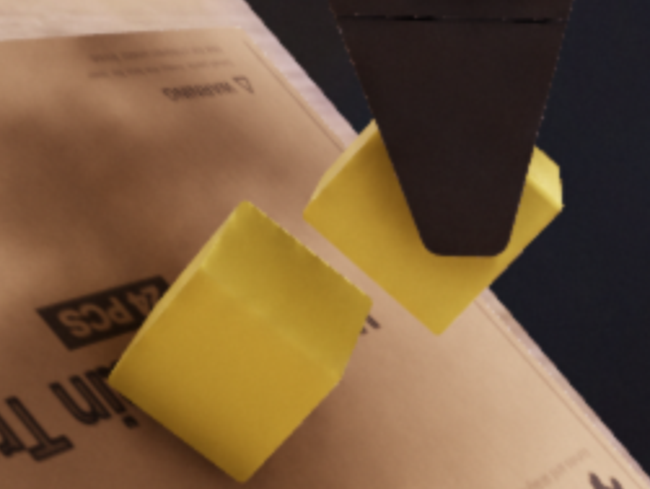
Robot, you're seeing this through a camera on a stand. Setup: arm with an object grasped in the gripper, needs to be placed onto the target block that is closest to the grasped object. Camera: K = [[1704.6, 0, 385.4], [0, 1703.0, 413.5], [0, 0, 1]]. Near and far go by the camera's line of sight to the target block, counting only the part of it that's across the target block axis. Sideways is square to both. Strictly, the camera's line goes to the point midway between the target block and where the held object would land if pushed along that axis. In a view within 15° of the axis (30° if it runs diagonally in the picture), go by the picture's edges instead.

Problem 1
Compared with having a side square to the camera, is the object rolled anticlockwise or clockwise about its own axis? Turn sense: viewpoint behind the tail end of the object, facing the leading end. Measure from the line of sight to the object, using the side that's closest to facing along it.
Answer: Anticlockwise
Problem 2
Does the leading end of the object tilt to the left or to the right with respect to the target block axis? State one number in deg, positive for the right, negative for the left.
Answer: -1
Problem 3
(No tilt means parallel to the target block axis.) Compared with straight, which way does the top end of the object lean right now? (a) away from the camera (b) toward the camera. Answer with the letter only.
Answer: a
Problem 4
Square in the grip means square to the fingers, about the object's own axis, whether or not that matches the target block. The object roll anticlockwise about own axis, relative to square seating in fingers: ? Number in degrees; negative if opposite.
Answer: -2
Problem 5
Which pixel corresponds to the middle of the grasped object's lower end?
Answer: [376, 256]
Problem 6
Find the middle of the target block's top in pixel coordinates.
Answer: [292, 284]
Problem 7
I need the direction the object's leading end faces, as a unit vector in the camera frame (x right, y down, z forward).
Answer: [-0.66, 0.69, 0.30]
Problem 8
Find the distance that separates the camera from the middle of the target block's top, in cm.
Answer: 24.9 cm
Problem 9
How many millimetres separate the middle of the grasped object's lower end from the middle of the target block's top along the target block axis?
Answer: 11.7 mm
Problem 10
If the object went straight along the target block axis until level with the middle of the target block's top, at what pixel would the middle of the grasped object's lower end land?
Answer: [328, 309]
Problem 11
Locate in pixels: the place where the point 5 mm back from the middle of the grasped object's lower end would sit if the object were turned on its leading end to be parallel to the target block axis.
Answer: [397, 232]
